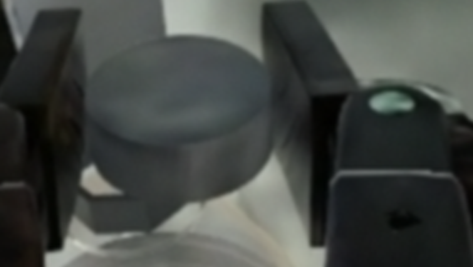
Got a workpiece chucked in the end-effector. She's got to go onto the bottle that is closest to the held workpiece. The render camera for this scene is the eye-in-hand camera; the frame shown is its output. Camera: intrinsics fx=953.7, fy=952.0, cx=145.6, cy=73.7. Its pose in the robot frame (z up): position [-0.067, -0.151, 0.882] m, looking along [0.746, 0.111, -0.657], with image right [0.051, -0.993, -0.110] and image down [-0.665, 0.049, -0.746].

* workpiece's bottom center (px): [181, 143]
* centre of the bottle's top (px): [121, 150]
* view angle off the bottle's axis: 45 degrees
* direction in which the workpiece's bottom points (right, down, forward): [0.09, 0.82, 0.57]
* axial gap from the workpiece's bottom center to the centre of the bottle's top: 3.5 mm
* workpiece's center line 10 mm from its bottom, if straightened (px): [175, 95]
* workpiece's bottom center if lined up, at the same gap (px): [118, 134]
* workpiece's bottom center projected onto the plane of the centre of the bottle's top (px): [183, 159]
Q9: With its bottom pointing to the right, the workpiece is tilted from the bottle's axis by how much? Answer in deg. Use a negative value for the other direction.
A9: -2
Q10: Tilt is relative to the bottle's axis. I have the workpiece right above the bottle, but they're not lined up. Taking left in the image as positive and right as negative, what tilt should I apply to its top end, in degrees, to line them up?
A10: 2°
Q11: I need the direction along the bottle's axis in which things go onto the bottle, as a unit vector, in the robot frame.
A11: [0.00, 0.00, -1.00]
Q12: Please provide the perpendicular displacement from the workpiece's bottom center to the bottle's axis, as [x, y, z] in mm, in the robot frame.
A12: [2.4, 9.9, 0.0]
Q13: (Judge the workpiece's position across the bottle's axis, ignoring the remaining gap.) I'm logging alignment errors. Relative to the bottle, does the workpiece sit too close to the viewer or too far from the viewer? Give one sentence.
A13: It sits too close to the viewer.
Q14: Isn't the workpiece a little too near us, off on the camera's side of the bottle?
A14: Yes
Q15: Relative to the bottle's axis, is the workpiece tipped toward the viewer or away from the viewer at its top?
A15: away
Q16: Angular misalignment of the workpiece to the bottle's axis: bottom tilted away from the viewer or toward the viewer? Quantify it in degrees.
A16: 6 degrees toward
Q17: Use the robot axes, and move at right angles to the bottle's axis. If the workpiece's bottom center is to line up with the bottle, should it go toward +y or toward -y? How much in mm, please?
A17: 9.9 mm +y
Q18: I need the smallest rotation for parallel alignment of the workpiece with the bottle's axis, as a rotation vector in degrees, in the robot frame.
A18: [-1, -6, 0]
